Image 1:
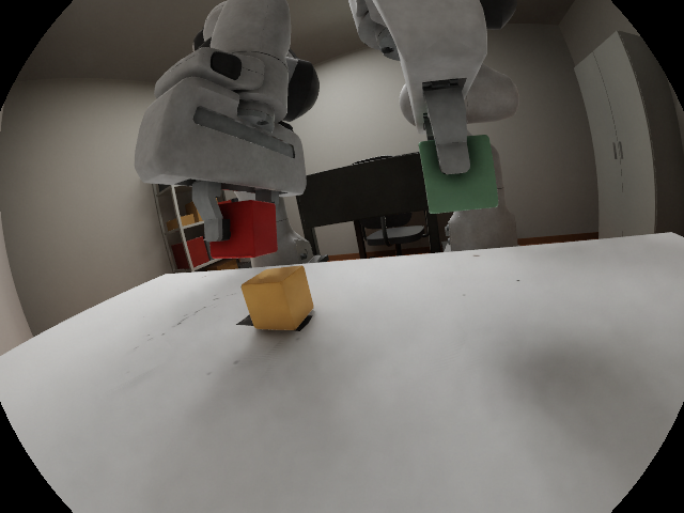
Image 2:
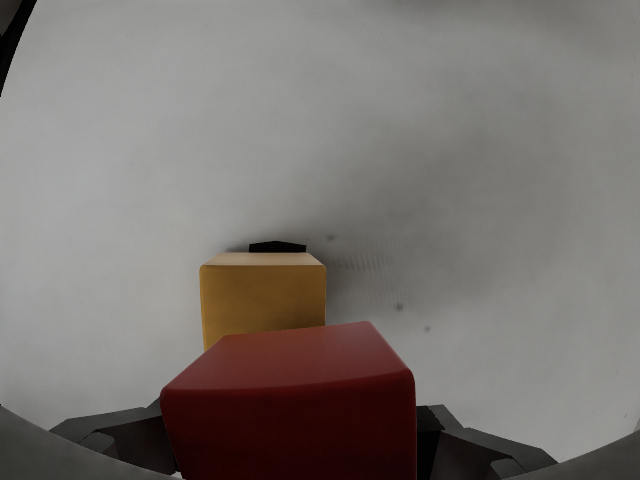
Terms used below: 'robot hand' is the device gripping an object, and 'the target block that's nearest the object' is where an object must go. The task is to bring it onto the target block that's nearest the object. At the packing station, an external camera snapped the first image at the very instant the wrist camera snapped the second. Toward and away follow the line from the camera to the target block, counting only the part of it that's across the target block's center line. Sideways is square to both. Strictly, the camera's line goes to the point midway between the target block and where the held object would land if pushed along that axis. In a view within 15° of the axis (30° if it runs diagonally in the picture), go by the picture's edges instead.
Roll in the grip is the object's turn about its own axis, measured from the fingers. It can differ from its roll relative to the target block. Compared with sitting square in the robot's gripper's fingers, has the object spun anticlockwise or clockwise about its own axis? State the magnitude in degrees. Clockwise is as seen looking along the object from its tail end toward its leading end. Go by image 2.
anticlockwise, 10.0°

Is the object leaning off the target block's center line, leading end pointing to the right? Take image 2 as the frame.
yes

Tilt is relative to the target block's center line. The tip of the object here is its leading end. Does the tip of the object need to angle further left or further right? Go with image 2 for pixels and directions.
Further left

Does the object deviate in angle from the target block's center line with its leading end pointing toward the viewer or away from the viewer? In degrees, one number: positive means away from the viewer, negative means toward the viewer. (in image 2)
7.2

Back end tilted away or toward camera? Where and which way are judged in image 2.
toward

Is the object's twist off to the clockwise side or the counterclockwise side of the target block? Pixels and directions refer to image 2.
counterclockwise

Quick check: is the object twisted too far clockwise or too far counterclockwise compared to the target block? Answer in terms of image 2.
counterclockwise

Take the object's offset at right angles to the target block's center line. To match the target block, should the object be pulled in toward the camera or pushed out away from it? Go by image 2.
Pulled in

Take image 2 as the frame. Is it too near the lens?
No
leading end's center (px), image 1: (245, 255)
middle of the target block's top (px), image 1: (272, 274)
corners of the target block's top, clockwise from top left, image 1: (239, 285), (265, 268), (304, 264), (281, 282)
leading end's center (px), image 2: (305, 397)
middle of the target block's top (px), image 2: (263, 328)
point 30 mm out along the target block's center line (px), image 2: (263, 362)
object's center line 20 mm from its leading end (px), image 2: (302, 428)
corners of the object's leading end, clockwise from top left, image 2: (222, 333), (371, 318), (381, 447), (247, 458)
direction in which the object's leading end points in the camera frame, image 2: [-0.01, 0.04, 1.00]
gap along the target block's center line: 24.8 mm
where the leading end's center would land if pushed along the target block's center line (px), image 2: (297, 365)
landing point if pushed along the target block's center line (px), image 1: (252, 280)
